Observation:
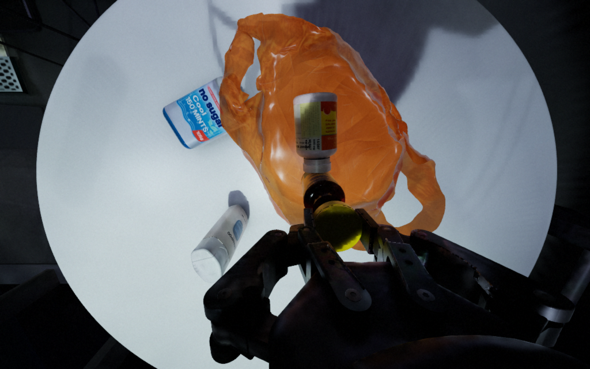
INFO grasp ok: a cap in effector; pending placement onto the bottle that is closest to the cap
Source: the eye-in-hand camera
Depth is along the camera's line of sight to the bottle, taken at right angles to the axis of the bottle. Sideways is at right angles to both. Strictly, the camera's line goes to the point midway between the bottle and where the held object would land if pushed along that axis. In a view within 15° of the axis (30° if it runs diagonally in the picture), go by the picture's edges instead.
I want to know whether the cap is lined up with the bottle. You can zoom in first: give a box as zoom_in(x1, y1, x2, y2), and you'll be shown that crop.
zoom_in(290, 170, 400, 280)
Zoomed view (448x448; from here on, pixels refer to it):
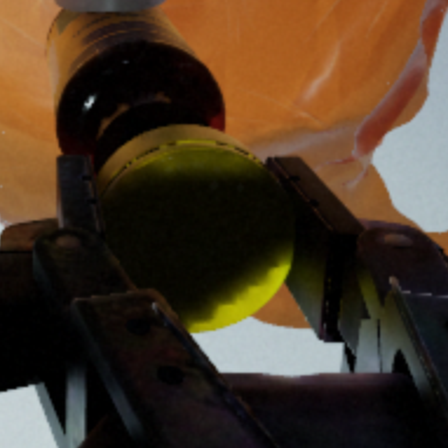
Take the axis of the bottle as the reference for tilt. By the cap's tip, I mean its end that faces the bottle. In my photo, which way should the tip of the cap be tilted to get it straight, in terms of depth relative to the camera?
Toward the camera
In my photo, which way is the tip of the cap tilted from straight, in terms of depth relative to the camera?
Away from the camera
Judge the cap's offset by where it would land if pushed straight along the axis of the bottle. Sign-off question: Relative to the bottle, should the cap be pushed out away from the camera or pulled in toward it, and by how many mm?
Out away from the camera, 4.8 mm
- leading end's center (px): [180, 213]
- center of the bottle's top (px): [155, 159]
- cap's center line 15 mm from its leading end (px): [196, 247]
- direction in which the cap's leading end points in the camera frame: [0.00, -0.24, 0.97]
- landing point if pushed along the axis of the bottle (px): [151, 143]
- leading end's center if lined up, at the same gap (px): [184, 232]
